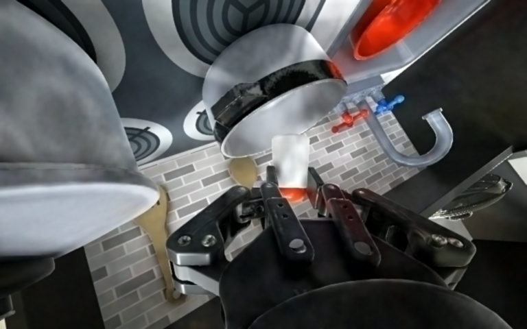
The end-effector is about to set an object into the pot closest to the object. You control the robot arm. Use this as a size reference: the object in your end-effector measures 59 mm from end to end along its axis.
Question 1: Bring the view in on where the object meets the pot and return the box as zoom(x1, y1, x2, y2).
zoom(140, 0, 380, 240)
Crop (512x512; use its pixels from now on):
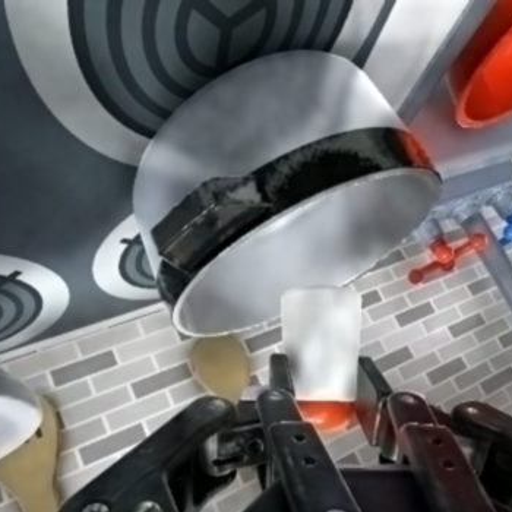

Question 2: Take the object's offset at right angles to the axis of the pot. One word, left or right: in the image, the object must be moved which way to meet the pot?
left

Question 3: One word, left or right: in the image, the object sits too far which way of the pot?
right

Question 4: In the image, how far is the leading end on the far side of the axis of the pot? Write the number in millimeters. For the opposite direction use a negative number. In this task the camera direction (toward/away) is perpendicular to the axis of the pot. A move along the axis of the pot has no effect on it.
-1.0

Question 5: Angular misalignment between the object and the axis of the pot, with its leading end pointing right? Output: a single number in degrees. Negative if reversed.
+27

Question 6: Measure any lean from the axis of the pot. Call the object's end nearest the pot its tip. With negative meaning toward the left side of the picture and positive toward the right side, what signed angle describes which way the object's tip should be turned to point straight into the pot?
-27°
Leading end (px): (320, 294)
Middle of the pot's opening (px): (305, 272)
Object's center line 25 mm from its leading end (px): (320, 352)
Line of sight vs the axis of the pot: 73°
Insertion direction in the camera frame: [-0.42, -0.89, 0.17]
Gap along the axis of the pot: 12.6 mm
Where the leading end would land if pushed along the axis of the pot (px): (308, 270)
